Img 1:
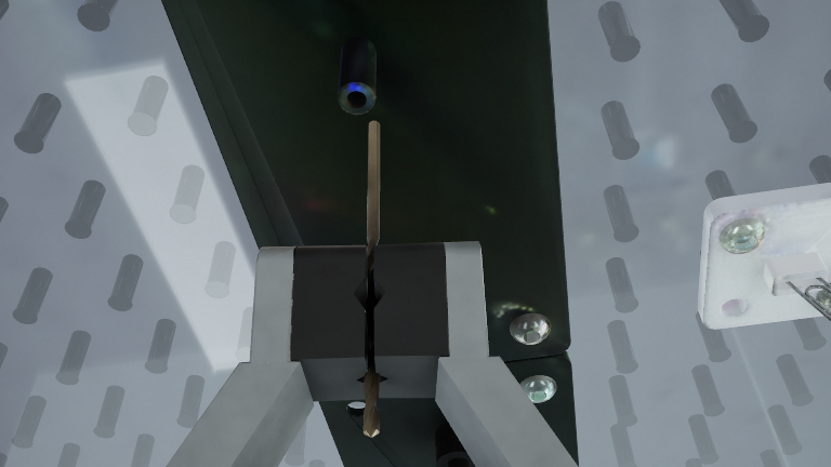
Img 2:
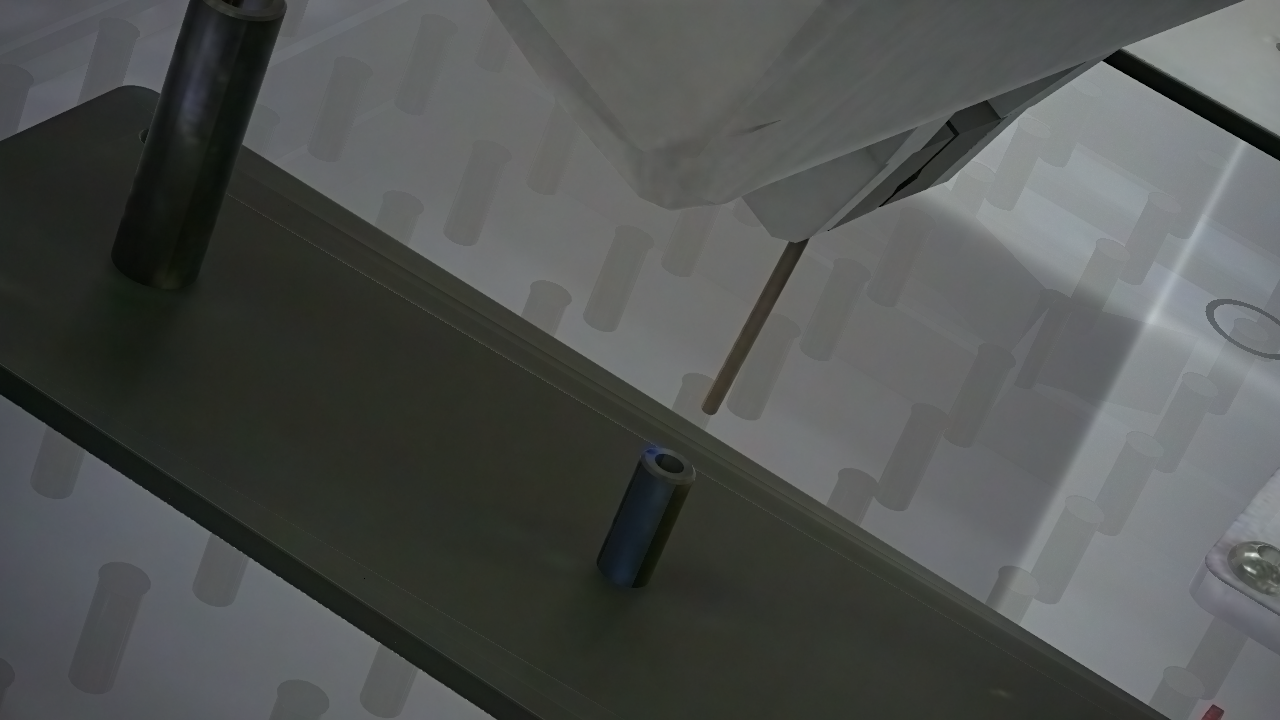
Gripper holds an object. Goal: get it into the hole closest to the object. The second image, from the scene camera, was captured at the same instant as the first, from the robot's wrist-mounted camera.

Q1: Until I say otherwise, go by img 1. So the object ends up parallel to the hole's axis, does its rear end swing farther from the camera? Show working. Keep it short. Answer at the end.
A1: If it were straight, the object would be seen about 35° from end-on
It's seen about 39° from end-on
Its rear end leans 39 - 35 = 4° farther from the camera, so its leading end points closer to the camera
So: no
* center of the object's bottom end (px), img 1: (374, 124)
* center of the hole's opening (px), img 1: (356, 99)
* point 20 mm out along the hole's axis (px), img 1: (353, 168)
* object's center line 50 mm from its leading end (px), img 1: (371, 361)
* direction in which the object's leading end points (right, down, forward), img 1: [-0.03, -0.72, 0.69]
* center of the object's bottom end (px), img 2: (708, 410)
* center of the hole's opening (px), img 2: (669, 463)
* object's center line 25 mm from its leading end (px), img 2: (796, 247)
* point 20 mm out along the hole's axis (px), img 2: (728, 328)
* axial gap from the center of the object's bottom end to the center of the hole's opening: 7.2 mm
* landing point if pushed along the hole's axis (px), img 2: (687, 457)
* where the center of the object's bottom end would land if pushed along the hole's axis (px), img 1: (374, 101)
